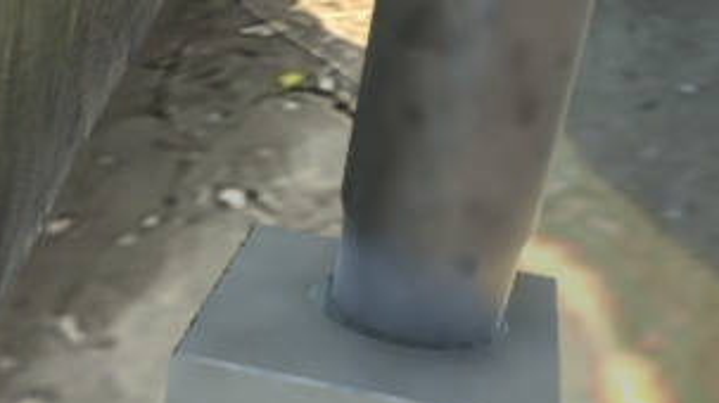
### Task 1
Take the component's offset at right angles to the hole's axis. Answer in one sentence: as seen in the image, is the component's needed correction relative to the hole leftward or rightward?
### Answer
Its needed correction is leftward.

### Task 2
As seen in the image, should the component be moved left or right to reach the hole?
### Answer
Left

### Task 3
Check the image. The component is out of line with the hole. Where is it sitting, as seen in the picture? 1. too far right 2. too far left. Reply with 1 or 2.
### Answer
1

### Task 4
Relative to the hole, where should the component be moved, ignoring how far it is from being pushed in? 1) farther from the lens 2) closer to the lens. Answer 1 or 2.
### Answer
1

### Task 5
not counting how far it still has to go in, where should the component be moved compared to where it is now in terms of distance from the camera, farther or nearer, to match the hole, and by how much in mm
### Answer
farther, 2 mm

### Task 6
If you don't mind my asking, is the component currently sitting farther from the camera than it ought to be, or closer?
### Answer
closer
